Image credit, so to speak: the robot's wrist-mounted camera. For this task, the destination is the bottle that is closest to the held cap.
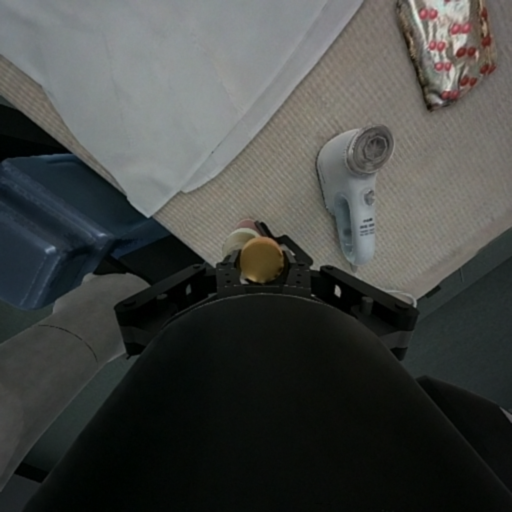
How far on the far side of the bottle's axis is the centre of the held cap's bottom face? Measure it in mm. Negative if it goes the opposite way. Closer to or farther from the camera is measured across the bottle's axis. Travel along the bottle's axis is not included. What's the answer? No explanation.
-14.6
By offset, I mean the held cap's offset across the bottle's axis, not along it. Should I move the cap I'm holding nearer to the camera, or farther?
I should move it farther.
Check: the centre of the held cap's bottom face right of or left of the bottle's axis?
right
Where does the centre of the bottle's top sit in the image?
[240, 265]
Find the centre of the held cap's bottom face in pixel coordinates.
[261, 256]
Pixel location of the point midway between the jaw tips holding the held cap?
[261, 261]
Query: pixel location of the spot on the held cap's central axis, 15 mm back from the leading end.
[261, 261]
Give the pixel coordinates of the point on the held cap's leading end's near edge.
[264, 236]
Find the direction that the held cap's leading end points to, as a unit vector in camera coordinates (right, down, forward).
[0.02, -0.31, 0.95]
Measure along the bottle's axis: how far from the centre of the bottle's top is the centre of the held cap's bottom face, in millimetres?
Can't tell exactly from this far: about 0 to 13 mm. A closer look would help.
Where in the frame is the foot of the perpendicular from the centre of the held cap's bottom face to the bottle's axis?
[239, 267]
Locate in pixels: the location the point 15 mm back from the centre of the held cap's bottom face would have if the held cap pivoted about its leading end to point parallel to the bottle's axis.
[261, 261]
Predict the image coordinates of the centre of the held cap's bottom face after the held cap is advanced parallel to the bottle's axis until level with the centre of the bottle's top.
[261, 254]
